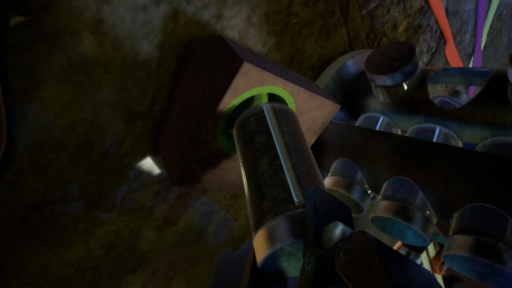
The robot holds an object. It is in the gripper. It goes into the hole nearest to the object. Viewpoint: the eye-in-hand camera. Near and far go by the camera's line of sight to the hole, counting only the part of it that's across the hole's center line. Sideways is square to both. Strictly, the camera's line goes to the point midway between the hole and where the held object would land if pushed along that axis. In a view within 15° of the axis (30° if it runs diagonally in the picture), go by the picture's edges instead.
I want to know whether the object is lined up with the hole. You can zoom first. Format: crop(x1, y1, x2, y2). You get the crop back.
crop(180, 30, 410, 260)
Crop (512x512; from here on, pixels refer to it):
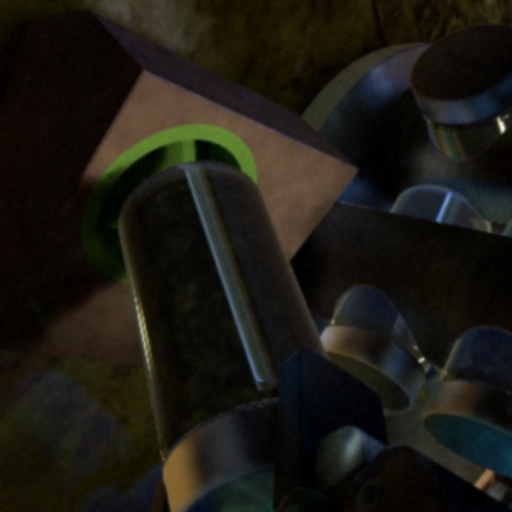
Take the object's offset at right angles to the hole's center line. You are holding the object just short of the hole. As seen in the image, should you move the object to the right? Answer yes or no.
No
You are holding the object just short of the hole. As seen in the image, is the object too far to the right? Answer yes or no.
Yes
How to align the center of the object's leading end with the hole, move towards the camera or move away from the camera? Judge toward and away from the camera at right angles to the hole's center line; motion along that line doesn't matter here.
away
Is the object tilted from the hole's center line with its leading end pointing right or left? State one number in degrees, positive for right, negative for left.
15
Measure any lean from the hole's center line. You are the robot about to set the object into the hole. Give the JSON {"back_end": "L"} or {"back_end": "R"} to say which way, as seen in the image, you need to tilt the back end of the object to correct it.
{"back_end": "R"}
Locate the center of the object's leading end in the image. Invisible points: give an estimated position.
[189, 213]
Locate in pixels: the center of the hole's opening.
[172, 210]
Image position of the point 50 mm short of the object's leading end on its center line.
[229, 348]
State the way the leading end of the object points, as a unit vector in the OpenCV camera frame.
[-0.18, -0.72, 0.67]
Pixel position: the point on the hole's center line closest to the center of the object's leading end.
[182, 223]
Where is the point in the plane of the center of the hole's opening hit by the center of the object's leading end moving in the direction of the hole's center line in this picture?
[179, 200]
